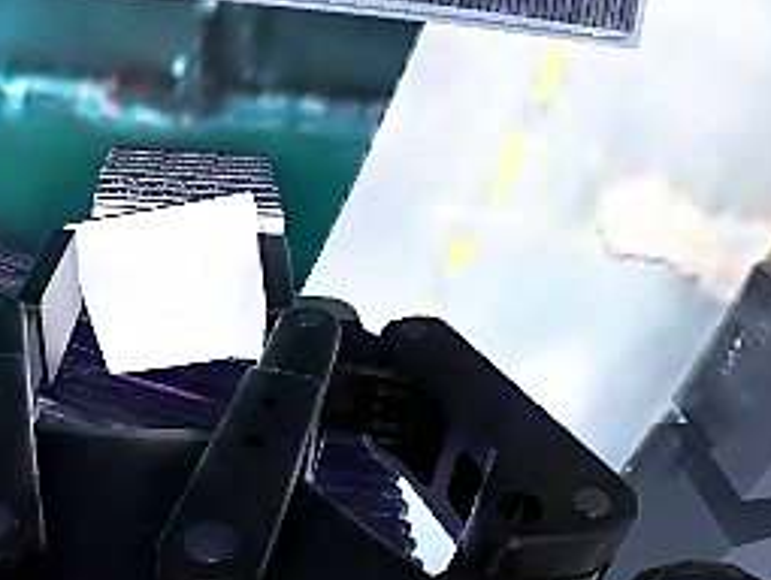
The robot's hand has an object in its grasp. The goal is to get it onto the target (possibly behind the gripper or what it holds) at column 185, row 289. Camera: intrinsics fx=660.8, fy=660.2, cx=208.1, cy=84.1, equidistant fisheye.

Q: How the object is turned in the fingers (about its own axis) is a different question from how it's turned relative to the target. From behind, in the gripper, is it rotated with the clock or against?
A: against

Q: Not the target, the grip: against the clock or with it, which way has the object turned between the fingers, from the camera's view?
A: against

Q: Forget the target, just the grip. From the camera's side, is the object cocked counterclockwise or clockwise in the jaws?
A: counterclockwise

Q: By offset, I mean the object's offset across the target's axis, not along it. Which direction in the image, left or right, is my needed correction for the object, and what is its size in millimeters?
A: Right, 2.4 mm

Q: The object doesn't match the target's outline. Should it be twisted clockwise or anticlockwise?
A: clockwise

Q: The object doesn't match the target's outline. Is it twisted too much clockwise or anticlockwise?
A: anticlockwise

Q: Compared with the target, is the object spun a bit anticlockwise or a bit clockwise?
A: anticlockwise

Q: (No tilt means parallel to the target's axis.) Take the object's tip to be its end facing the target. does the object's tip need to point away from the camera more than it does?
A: no

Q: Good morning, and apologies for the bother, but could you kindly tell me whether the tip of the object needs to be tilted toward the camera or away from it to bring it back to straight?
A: Toward

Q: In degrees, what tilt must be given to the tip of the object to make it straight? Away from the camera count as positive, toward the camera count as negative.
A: -5°

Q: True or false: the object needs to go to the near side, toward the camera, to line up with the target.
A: False

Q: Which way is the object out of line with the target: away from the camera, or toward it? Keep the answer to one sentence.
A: It is out of line toward the camera.

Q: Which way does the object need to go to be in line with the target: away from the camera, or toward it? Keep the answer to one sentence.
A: It needs to go away from the camera.
